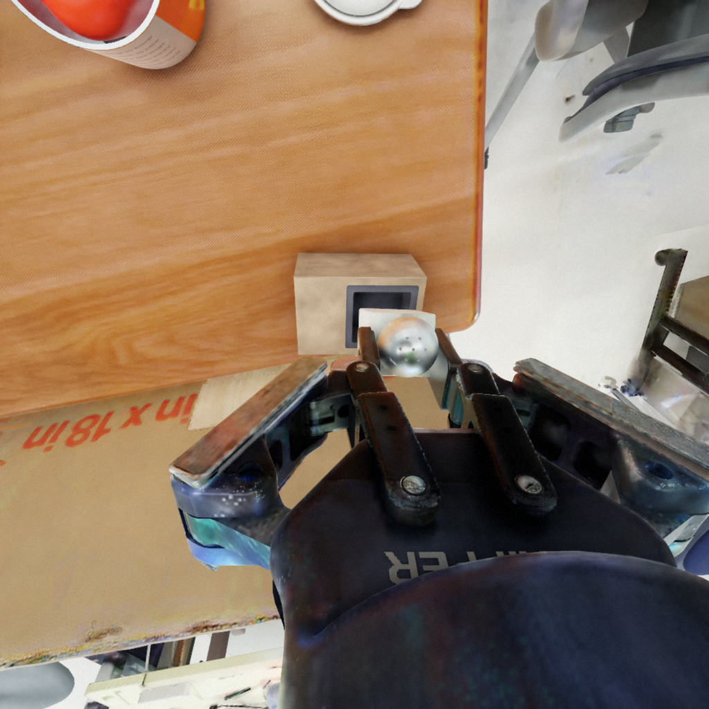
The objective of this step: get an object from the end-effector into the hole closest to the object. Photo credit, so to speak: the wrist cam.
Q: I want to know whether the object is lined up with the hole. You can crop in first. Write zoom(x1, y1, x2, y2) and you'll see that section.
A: zoom(250, 230, 520, 500)
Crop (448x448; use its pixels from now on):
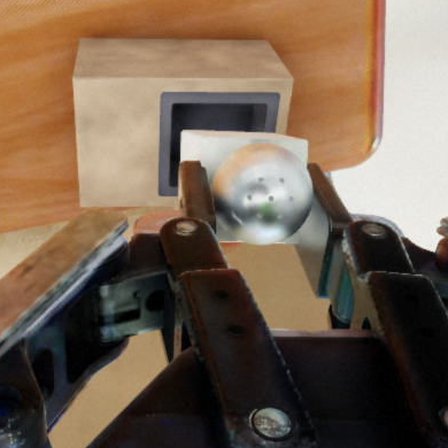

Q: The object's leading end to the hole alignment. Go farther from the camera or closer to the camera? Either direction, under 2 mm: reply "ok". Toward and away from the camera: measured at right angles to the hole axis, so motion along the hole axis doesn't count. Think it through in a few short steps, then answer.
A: Leading end at (226, 178), hole at (216, 146)
Gap along the axis ≈ 13.3 mm
Pushed straight in, it lands at (221, 161)
Its miss has a component of 15.8 px farther from the camera
Scale that way ≈ 2.28 px/mm
Offset = 15.8 / 2.28 = 6.9 mm
Final answer: Closer

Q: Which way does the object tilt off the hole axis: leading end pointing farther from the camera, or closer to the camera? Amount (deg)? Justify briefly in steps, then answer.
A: Leading end at (226, 178)
50 mm back along its center line: (249, 189)
If it were straight, that would be at (252, 262)
The difference has a component of 60.5 px closer to the camera
At about 2.77 px/mm, that's 60.5 / 2.77 = 21.8 mm
Its rear end leans asin(21.8 / 50) = 26° that way, so its leading end points farther from the camera
Final answer: 26 degrees farther

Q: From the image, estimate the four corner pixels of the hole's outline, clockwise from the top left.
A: (171, 103), (267, 103), (257, 186), (168, 187)

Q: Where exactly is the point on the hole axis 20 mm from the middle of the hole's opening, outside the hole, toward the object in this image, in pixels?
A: (224, 172)

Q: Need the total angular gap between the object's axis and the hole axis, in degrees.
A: 27
